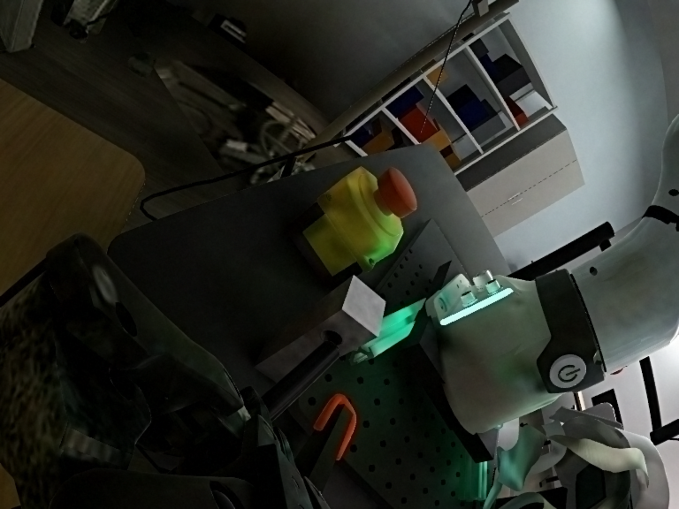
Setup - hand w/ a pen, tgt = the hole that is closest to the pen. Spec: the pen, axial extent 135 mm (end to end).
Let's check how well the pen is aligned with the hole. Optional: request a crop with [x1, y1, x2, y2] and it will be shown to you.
[250, 310, 370, 430]
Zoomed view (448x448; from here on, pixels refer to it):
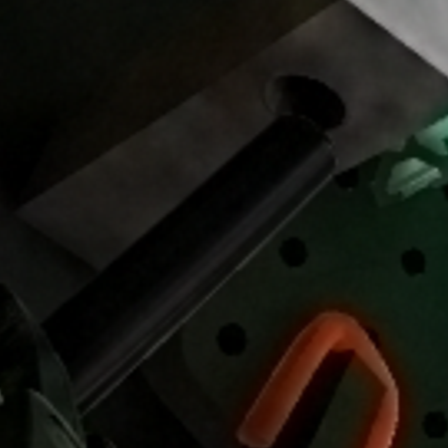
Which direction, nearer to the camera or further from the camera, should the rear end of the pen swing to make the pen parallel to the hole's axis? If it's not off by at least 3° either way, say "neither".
further
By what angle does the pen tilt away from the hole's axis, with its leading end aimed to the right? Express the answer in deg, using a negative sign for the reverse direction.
21
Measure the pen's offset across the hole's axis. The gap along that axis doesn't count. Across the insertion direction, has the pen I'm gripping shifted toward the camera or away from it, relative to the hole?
It has shifted away from the camera.
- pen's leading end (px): (309, 141)
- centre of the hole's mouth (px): (304, 103)
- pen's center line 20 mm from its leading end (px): (217, 228)
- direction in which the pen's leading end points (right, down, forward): [0.56, -0.36, 0.75]
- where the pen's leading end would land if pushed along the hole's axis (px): (318, 113)
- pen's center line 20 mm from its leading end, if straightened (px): (267, 261)
